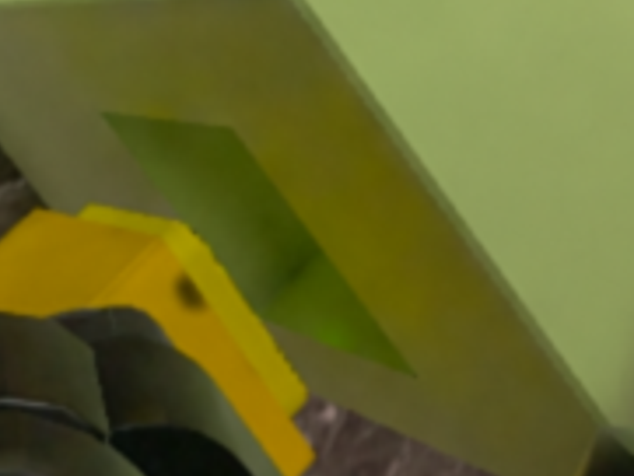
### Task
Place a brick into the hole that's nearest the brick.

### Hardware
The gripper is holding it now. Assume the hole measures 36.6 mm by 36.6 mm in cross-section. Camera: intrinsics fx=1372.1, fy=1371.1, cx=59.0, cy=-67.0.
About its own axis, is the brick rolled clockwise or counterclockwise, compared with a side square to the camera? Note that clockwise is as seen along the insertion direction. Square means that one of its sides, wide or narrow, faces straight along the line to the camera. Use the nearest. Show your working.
Across its leading end, its midline runs from (133, 210) to (252, 380)
Square to the camera, that would run from (115, 215) to (275, 381)
So it's rolled about 28° clockwise
Final answer: clockwise
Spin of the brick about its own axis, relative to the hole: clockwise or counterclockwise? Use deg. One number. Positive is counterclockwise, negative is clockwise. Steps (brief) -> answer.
Across its leading end, its midline runs from (133, 210) to (252, 380)
Matched to the hole, that would run from (131, 210) to (254, 380)
So it's rolled about 2° clockwise
Final answer: -2
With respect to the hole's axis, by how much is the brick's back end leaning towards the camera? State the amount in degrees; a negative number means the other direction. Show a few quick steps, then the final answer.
If it were straight, the brick would be seen about 77° from end-on
It's seen about 72° from end-on
Its back end leans 77 - 72 = 5° towards the camera, so its leading end points away from the camera
Final answer: 5
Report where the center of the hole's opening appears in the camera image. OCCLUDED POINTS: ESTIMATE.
(245, 233)
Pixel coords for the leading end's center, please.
(193, 296)
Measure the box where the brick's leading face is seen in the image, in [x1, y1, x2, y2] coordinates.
[82, 200, 319, 404]
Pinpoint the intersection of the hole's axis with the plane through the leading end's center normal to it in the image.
(189, 290)
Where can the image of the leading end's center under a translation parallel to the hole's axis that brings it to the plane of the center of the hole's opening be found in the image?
(249, 240)
